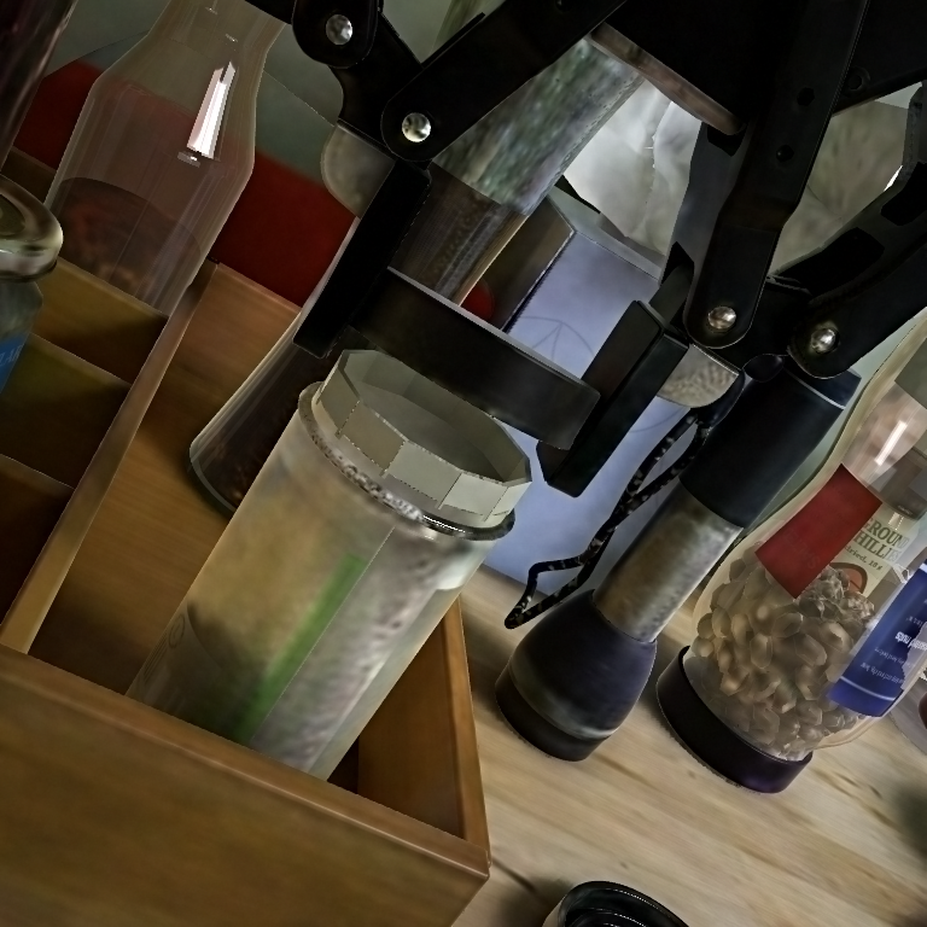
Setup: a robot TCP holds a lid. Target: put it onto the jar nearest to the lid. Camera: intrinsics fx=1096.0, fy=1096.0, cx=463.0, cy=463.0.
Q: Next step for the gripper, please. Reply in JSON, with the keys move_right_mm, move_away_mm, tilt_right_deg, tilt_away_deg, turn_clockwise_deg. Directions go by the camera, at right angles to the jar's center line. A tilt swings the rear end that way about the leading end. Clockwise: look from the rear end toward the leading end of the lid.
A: {"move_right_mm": 0.5, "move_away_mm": -0.6, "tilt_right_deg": 3, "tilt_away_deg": -11, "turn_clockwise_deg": 0}

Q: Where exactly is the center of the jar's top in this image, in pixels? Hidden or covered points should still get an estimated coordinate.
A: (437, 414)

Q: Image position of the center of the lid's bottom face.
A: (456, 381)

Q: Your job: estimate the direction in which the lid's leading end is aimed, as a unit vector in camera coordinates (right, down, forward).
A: [-0.50, 0.85, 0.14]

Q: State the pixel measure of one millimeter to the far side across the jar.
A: 1.6

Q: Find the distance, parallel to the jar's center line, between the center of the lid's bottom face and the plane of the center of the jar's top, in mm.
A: 7.3 mm

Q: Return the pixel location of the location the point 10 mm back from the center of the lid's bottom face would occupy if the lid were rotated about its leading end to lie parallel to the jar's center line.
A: (484, 339)

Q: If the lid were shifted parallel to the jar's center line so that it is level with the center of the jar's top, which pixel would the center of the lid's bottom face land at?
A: (436, 412)
